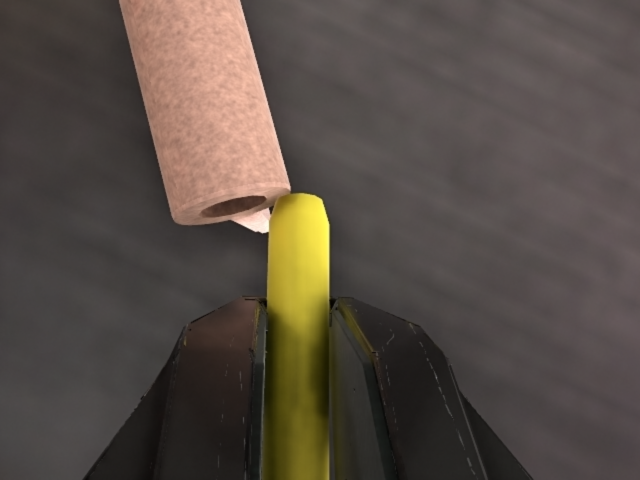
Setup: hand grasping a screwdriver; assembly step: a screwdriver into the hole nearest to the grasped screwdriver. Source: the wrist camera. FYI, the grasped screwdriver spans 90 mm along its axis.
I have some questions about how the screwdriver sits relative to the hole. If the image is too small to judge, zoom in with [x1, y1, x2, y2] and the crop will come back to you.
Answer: [150, 110, 460, 420]
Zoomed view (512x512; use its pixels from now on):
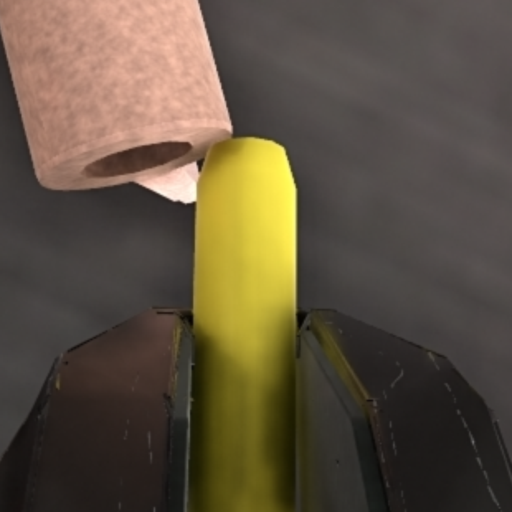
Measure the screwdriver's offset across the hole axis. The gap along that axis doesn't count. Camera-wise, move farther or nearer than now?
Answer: Nearer
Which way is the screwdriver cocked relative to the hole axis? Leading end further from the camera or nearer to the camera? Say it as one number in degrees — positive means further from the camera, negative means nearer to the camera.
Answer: 11.7
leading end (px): (247, 153)
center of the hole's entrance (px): (137, 160)
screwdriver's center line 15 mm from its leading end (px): (244, 324)
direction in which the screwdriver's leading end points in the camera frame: [0.00, -0.94, 0.34]
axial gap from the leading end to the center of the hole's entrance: 1 mm
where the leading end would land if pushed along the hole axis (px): (243, 138)
